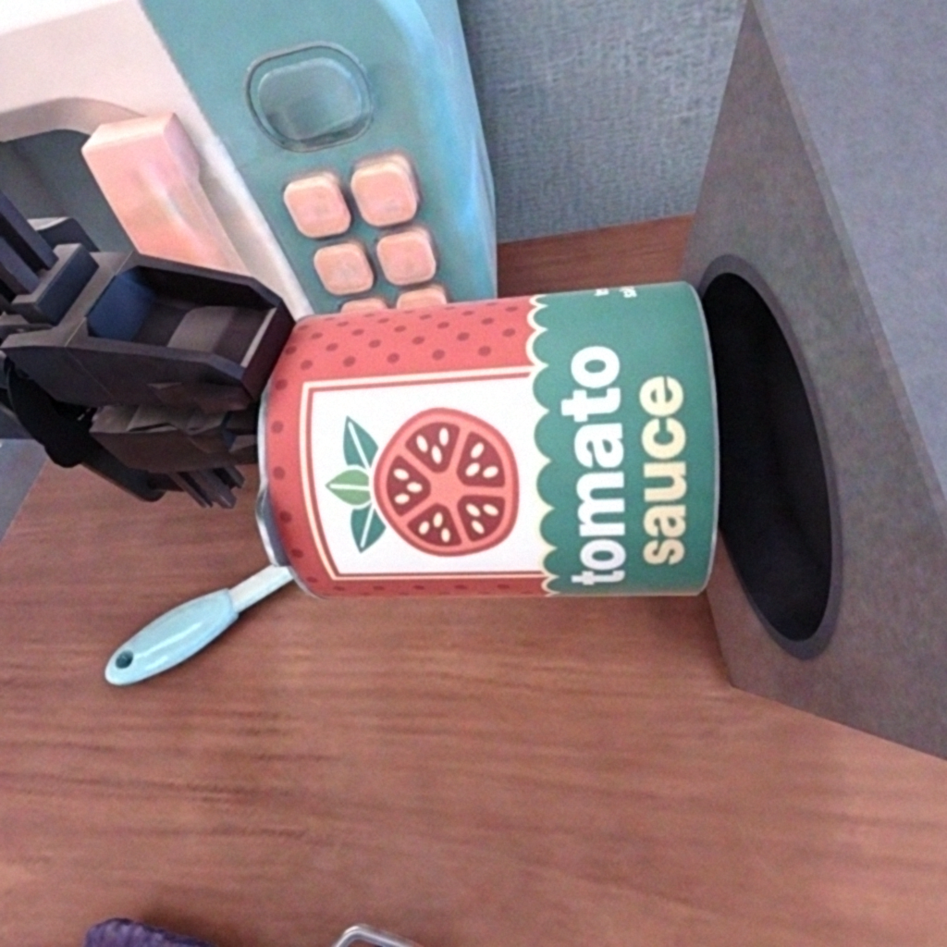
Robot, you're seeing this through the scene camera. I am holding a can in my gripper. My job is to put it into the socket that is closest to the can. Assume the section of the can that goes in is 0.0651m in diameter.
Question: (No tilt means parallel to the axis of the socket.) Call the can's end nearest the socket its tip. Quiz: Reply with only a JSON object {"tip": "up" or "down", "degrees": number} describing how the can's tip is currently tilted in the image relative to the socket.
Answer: {"tip": "down", "degrees": 8}

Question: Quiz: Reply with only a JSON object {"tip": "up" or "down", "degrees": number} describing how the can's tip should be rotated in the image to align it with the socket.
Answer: {"tip": "up", "degrees": 8}

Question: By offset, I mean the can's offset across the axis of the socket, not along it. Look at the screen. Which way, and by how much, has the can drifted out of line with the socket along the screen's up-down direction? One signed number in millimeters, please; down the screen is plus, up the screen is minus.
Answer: -5.6 mm

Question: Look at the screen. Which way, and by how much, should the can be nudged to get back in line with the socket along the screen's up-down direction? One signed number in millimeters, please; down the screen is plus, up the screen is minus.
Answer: +5.6 mm

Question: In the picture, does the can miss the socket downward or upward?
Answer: It misses upward in the picture.

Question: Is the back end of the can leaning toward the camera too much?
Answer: No

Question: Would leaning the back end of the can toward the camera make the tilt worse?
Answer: No

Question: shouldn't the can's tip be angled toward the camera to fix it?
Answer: no

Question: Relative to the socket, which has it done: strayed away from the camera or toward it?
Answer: away

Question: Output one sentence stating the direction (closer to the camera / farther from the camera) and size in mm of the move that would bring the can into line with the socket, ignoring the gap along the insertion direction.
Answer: Move it 14.4 mm closer to the camera.

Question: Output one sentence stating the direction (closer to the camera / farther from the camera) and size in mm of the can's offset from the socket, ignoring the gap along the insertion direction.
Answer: The can is 14.4 mm farther from the camera.
